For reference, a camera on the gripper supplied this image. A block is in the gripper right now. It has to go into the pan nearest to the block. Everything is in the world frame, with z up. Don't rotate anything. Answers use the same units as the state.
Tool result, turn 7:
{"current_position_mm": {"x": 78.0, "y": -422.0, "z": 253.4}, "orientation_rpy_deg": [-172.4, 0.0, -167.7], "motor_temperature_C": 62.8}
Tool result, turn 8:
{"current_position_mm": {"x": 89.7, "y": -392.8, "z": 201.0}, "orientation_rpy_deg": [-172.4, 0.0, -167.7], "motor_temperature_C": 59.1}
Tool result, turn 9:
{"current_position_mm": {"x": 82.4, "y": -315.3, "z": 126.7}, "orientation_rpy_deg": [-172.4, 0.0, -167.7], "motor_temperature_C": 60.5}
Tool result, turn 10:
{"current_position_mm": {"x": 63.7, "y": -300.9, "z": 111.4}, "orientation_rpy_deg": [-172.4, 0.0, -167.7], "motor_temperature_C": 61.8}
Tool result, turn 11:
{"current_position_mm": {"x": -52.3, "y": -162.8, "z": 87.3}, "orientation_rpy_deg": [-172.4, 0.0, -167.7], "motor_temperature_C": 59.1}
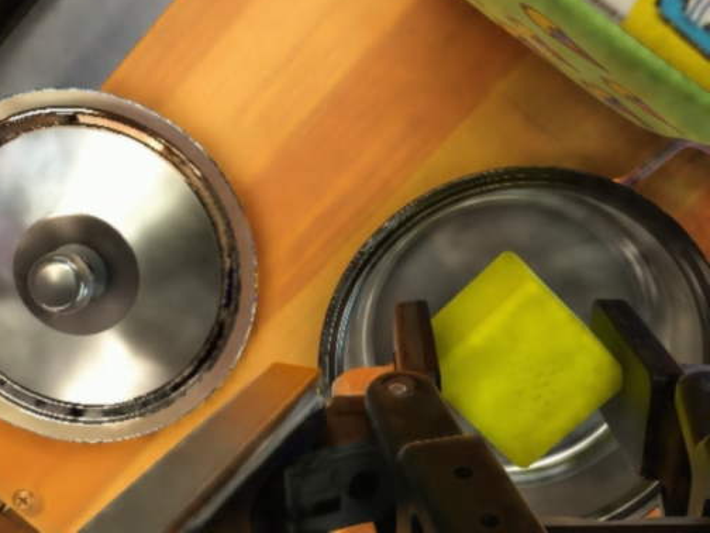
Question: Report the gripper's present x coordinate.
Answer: -52.3

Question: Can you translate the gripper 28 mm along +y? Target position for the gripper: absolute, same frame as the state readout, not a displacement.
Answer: {"x": -52.3, "y": -134.8, "z": 87.3}
